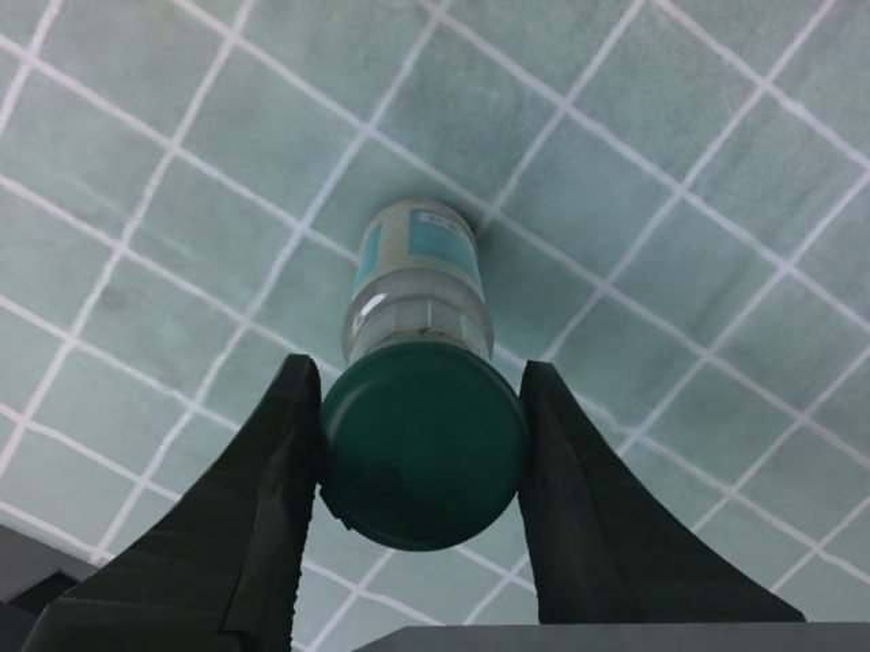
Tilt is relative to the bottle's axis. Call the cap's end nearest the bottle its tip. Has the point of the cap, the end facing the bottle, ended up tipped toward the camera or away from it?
Away from it
